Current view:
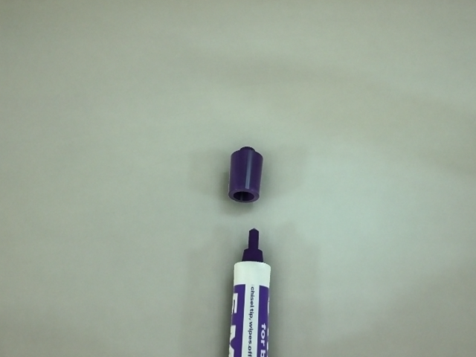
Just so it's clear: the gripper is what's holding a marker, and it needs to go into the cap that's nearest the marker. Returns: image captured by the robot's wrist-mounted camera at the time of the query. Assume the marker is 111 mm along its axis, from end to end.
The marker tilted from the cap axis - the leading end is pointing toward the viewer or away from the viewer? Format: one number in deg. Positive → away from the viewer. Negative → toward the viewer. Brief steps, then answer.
If it were straight, the marker would be seen about 69° from end-on
It's seen about 69° from end-on
Its rear end leans 69 - 69 = 0°
So: 0

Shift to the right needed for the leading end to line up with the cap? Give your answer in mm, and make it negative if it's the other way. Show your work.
Leading end at (254, 227), cap at (243, 196)
Gap along the axis ≈ 17.3 mm
Pushed straight in, it lands at (256, 196)
Its miss has a component of 12.4 px to the right
Scale that way ≈ 1.9 px/mm
Offset = 12.4 / 1.9 = 6.5 mm
So: -6.5

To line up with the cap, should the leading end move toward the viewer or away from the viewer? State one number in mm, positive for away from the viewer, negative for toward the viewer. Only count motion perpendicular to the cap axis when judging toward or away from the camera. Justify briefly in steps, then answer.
Leading end at (254, 227), cap at (243, 196)
Gap along the axis ≈ 17.3 mm
Pushed straight in, it lands at (256, 196)
Its miss has a component of 0.6 px toward the viewer
Scale that way ≈ 0.84 px/mm
Offset = 0.6 / 0.84 = 0.7 mm
So: 0.7

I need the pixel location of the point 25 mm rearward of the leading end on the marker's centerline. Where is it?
(251, 278)

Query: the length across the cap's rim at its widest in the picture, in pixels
21 px

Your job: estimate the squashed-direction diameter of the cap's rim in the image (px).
9 px

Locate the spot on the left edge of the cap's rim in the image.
(233, 195)

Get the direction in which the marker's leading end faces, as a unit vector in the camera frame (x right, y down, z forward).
[0.07, -0.87, 0.49]

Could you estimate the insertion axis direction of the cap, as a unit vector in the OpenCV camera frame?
[0.08, -0.87, 0.49]

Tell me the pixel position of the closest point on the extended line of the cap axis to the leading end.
(241, 227)
